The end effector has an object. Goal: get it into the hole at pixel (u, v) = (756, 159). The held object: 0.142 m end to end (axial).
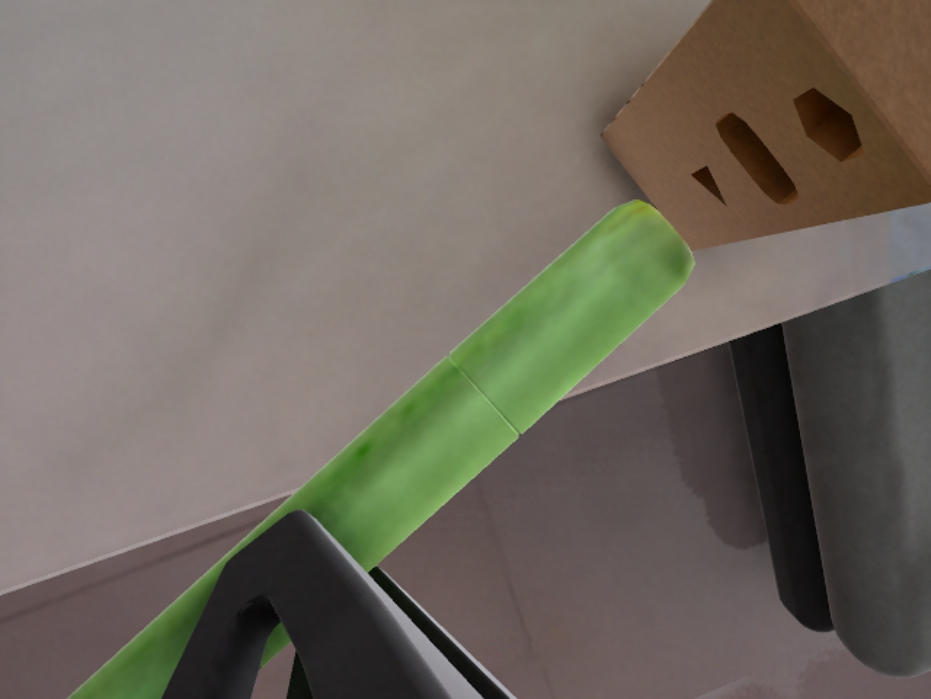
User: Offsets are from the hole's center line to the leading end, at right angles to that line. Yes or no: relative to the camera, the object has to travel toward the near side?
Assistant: No

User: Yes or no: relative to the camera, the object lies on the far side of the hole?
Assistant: No

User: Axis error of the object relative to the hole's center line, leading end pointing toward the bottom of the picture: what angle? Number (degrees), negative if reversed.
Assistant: -3

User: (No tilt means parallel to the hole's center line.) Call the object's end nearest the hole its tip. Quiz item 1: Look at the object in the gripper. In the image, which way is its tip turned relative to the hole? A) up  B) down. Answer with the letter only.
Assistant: A

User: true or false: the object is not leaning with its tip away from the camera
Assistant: false

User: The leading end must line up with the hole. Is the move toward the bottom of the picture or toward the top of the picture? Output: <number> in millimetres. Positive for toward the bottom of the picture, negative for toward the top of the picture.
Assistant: +0.4

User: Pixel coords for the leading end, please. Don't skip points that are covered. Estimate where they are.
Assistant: (666,230)

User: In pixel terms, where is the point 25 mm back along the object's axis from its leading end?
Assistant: (544,339)

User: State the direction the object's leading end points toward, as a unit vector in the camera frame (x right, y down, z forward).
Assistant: [0.74, -0.67, 0.01]

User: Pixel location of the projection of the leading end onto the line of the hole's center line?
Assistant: (657,240)

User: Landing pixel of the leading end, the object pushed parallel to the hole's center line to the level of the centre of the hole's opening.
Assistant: (772,143)

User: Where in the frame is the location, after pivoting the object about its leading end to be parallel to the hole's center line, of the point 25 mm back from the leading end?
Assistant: (539,333)
